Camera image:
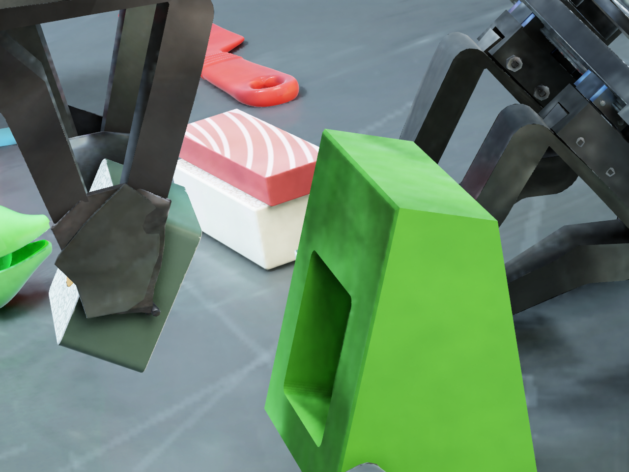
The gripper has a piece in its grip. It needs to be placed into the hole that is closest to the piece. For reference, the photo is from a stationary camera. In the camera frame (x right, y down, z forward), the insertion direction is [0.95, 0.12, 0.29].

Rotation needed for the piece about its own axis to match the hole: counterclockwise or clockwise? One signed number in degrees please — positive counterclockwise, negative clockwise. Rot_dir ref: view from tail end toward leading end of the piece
2
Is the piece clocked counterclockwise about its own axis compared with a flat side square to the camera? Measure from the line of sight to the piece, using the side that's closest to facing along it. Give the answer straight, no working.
No
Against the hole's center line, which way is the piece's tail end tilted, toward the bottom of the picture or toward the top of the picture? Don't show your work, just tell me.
Up
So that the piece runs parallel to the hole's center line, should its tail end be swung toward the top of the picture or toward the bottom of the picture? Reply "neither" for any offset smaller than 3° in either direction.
Down
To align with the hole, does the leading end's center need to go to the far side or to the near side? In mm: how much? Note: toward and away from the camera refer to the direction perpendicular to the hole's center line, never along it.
Near side, 0.5 mm
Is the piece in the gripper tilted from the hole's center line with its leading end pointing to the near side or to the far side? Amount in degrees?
0°
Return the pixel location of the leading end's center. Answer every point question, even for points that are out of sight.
(165, 278)
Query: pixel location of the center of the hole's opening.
(316, 346)
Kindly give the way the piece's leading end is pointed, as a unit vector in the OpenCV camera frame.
[0.91, 0.33, 0.27]
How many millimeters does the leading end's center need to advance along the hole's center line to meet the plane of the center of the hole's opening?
38.6 mm
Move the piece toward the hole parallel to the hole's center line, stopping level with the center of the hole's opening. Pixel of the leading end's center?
(321, 297)
